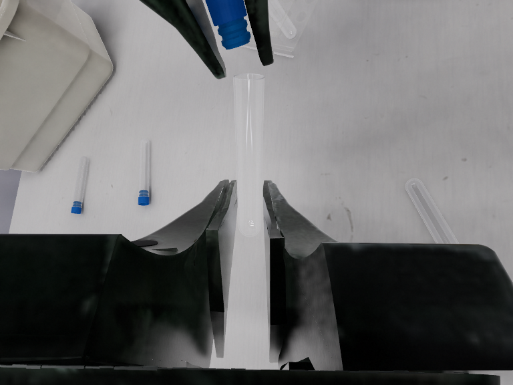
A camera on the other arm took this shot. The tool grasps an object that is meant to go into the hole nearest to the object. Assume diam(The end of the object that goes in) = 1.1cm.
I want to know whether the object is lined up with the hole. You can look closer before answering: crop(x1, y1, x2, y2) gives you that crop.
crop(190, 0, 300, 110)
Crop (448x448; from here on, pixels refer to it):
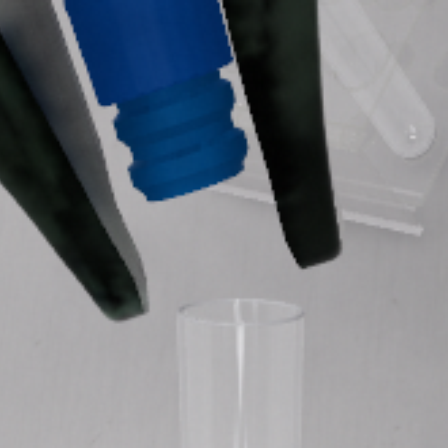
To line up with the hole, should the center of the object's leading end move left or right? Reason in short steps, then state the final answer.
Leading end at (195, 184), hole at (240, 310)
Gap along the axis ≈ 10.5 mm
Pushed straight in, it lands at (198, 306)
Its miss has a component of 41.7 px left
Scale that way ≈ 10.56 px/mm
Offset = 41.7 / 10.56 = 3.9 mm
Answer: Right
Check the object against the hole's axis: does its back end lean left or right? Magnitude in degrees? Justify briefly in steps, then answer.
Leading end at (195, 184)
10 mm back along its center line: (160, 63)
If it were straight, that would be at (192, 58)
The difference has a component of 32.7 px left
At about 11.54 px/mm, that's 32.7 / 11.54 = 2.8 mm
Its back end leans asin(2.8 / 10) = 16° that way, so its leading end points right
Answer: 16° left
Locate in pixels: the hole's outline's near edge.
(241, 322)
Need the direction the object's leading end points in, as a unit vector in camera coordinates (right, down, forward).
[0.28, 0.81, 0.52]
